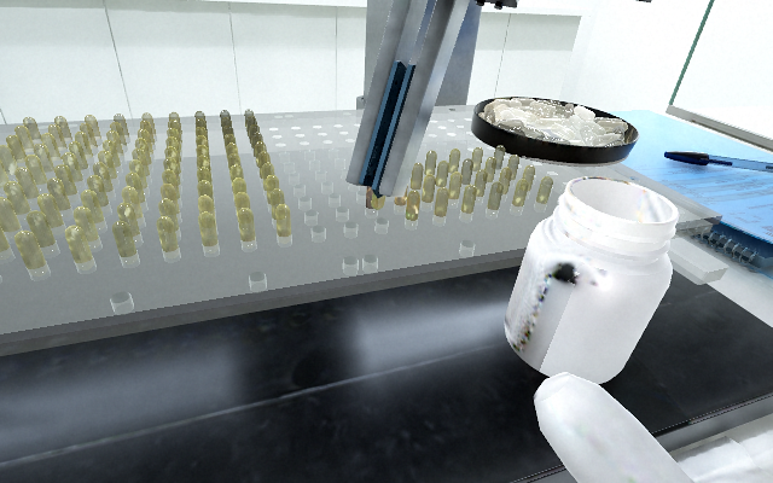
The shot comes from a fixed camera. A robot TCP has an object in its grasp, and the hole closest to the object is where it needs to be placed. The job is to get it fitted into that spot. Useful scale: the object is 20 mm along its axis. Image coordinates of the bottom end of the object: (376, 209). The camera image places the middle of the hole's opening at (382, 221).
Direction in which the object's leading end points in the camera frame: [-0.19, 0.88, 0.44]
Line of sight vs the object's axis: 68°
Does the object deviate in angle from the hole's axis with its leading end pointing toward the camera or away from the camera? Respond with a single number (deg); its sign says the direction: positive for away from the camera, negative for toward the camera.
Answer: -6
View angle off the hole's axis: 60°
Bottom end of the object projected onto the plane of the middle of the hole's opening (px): (375, 221)
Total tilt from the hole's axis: 9°
